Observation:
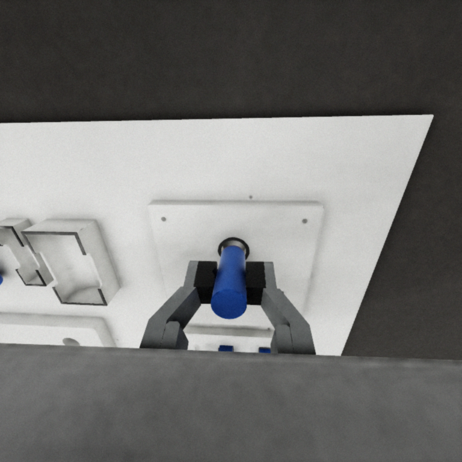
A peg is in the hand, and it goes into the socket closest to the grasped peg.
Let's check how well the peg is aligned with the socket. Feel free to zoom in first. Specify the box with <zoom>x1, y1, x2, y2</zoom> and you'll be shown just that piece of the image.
<zoom>160, 220, 290, 350</zoom>
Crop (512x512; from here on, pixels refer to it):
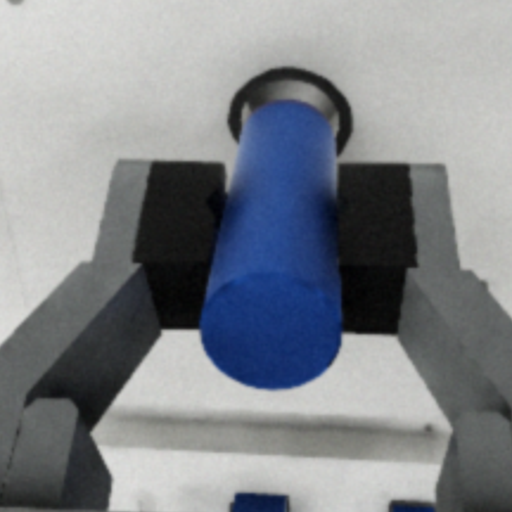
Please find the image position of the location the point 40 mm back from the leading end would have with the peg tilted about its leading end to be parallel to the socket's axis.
(268, 324)
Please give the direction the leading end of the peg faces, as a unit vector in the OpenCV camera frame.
[0.05, -0.33, 0.94]
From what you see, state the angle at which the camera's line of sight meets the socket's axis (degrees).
34°
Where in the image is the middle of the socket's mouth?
(289, 121)
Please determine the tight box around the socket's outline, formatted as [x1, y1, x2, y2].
[241, 79, 338, 161]
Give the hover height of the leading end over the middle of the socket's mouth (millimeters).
6 mm
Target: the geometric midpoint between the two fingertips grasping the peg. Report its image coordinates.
(282, 179)
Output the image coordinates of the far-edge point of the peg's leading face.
(283, 183)
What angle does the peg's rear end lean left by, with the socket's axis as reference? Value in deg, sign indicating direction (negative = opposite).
0
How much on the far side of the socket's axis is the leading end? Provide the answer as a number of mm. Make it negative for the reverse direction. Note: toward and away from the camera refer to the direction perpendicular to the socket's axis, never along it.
0
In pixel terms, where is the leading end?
(287, 141)
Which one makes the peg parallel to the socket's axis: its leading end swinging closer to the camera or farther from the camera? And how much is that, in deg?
closer, 9°
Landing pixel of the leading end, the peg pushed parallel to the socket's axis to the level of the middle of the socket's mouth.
(289, 121)
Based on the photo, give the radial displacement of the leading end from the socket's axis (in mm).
0 mm
